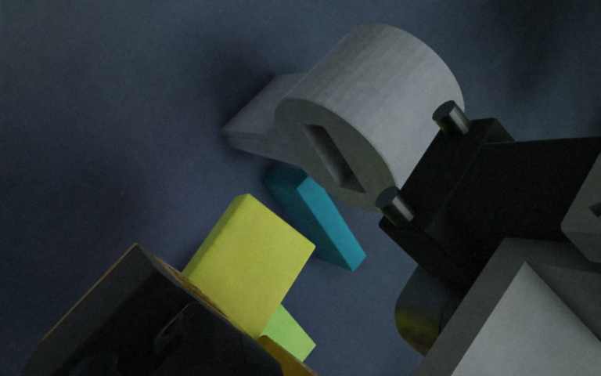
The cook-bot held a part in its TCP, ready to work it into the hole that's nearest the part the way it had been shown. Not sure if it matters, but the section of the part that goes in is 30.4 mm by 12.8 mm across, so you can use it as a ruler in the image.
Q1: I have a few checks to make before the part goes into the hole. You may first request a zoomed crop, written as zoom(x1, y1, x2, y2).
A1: zoom(180, 90, 440, 350)
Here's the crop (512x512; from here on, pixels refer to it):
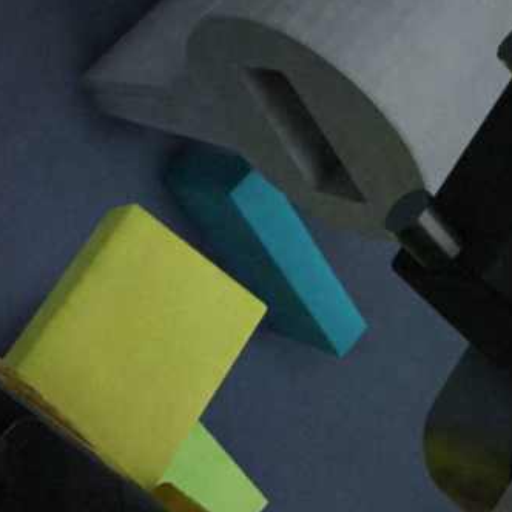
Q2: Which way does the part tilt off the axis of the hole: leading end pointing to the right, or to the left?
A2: Left
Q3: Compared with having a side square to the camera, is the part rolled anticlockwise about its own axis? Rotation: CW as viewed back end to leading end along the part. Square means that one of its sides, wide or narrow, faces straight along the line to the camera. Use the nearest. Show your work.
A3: Across its leading end, its midline runs from [122, 202] to [254, 306]
Square to the camera, that would run from [117, 207] to [262, 304]
So it's rolled about 16° clockwise
Answer: No
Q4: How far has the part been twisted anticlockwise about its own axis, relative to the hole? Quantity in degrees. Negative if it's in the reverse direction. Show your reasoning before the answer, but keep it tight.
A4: Across its leading end, its midline runs from [122, 202] to [254, 306]
Matched to the hole, that would run from [137, 202] to [238, 303]
So it's rolled about 20° anticlockwise
Answer: 20
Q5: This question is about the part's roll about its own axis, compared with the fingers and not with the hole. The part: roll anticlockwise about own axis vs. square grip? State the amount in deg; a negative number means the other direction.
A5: 7
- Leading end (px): [190, 255]
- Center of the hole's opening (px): [301, 135]
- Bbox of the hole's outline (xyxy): [233, 64, 364, 204]
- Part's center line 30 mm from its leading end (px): [92, 401]
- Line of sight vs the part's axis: 75°
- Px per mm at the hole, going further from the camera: 2.3
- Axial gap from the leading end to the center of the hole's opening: 32.3 mm
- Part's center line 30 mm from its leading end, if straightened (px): [72, 385]
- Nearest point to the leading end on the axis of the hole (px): [189, 258]
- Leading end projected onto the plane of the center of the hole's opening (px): [303, 131]
